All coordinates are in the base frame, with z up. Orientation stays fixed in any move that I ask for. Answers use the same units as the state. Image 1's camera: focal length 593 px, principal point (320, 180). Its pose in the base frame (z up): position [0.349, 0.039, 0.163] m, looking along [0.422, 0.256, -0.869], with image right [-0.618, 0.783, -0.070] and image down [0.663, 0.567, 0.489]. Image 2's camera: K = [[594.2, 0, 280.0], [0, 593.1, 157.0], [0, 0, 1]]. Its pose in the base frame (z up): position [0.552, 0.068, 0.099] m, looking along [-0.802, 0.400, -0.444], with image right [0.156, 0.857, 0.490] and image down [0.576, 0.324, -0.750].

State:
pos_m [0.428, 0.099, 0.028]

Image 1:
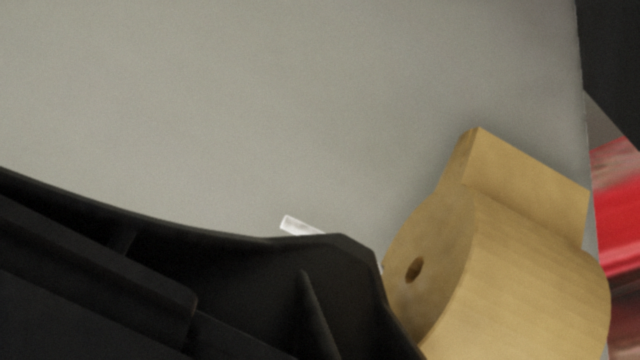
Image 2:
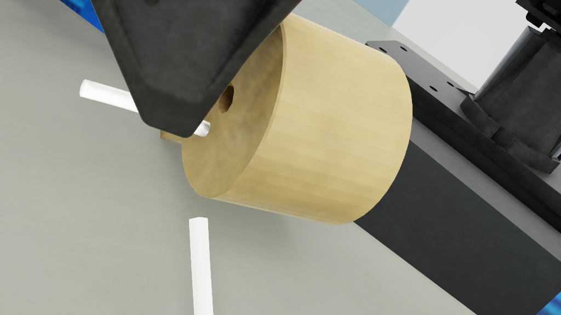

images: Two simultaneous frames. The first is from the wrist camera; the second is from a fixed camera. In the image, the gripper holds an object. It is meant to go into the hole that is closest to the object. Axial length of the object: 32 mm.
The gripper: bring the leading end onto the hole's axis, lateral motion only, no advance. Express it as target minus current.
[-0.009, -0.001, 0.006]
